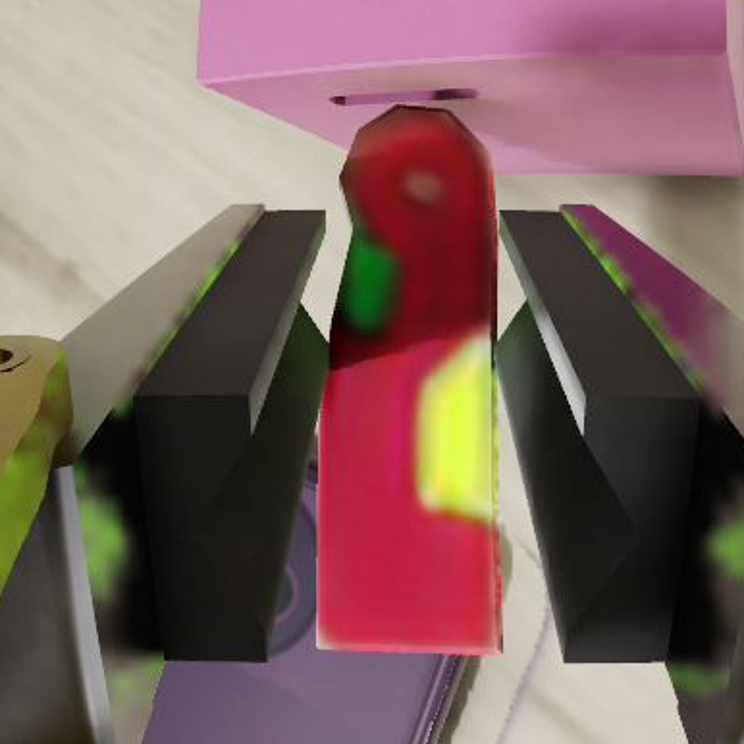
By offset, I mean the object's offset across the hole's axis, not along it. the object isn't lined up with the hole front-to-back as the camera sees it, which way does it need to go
back, away from the camera

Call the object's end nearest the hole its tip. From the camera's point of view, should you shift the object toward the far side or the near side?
The far side

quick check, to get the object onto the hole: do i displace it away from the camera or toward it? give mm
away from the camera, 4 mm

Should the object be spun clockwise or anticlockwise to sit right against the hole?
anticlockwise

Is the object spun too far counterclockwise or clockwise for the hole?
Clockwise

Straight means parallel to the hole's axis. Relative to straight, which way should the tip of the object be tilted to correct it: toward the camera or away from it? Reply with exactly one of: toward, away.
toward

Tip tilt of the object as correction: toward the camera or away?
As correction, the tip should be tilted 8° toward the camera.

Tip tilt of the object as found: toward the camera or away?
As found, the tip is tilted 8° away from the camera.

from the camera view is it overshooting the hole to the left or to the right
to the right
